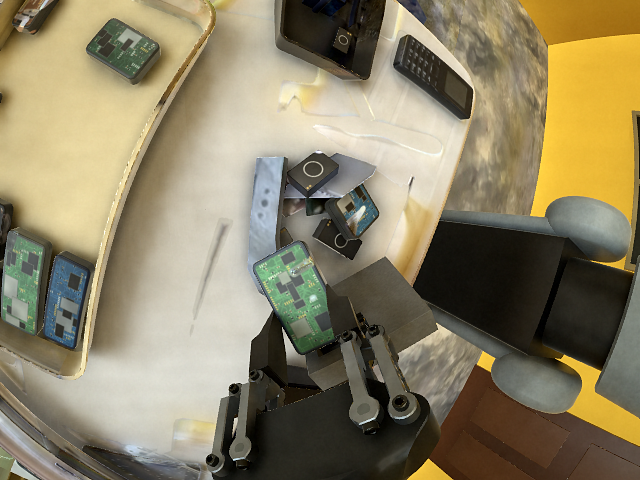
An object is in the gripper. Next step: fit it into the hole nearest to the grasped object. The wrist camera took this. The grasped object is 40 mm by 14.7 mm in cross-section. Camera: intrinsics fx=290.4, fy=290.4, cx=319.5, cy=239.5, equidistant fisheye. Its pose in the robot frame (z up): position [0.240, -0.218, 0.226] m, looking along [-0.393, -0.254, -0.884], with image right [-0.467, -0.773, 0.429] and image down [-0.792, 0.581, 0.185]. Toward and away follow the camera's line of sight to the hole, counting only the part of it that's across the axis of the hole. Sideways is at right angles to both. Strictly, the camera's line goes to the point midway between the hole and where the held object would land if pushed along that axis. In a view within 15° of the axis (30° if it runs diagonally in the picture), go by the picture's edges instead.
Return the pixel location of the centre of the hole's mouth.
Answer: [342, 337]
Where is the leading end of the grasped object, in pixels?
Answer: [325, 343]
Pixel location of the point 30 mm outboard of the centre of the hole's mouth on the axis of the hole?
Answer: [322, 308]
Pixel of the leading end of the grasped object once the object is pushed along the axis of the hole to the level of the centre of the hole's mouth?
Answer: [328, 346]
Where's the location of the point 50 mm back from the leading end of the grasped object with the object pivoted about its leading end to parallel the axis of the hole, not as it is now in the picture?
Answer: [288, 292]
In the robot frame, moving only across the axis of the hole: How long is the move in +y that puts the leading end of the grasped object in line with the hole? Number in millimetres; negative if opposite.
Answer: -11.7
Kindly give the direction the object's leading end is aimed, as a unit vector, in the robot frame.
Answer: [-0.89, 0.17, 0.41]
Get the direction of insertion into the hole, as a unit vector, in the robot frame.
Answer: [-1.00, 0.00, 0.00]
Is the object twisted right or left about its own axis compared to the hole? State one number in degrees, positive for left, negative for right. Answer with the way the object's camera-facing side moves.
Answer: +2
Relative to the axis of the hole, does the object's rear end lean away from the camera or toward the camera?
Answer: away
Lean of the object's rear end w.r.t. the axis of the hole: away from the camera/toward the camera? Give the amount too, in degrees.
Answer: away, 26 deg
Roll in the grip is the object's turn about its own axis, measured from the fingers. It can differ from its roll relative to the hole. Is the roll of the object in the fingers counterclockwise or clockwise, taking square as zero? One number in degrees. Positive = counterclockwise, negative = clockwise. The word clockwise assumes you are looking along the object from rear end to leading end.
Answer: +1
